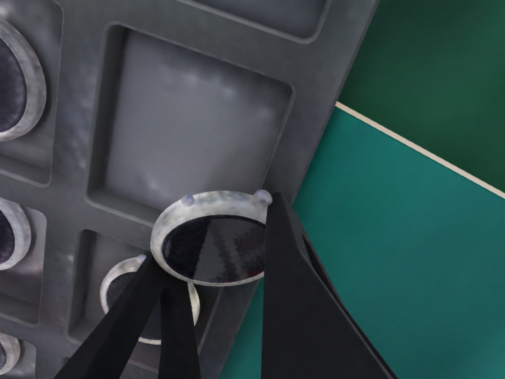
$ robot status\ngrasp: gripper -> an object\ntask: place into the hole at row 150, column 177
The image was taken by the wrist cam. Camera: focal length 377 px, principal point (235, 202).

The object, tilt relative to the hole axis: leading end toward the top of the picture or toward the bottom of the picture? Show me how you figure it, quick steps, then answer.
Leading end at (221, 233)
10 mm back along its center line: (221, 258)
If it were straight, that would be at (214, 249)
The difference has a component of 10.3 px toward the bottom of the picture
At about 2.68 px/mm, that's 10.3 / 2.68 = 3.8 mm
Its tail end leans asin(3.8 / 10) = 22° that way, so its leading end points toward the top of the picture
=> up
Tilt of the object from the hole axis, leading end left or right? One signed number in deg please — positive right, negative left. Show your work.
Leading end at (221, 233)
10 mm back along its center line: (221, 258)
If it were straight, that would be at (214, 249)
The difference has a component of 6.0 px right
At about 3.11 px/mm, that's 6.0 / 3.11 = 1.9 mm
Its tail end leans asin(1.9 / 10) = 11° that way, so its leading end points left
=> -11
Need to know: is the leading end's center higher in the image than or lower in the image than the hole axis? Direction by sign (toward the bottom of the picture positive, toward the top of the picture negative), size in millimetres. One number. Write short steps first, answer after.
Leading end at (221, 233), hole at (177, 150)
Gap along the axis ≈ 10.2 mm
Pushed straight in, it lands at (226, 219)
Its miss has a component of 66.1 px toward the bottom of the picture
Scale that way ≈ 2.64 px/mm
Offset = 66.1 / 2.64 = 25.0 mm
=> 25.0
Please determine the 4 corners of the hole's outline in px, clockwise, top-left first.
(105, 18), (298, 85), (235, 256), (82, 201)
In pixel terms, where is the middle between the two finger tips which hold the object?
(222, 230)
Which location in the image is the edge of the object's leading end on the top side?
(220, 187)
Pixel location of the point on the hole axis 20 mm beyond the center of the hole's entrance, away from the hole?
(157, 170)
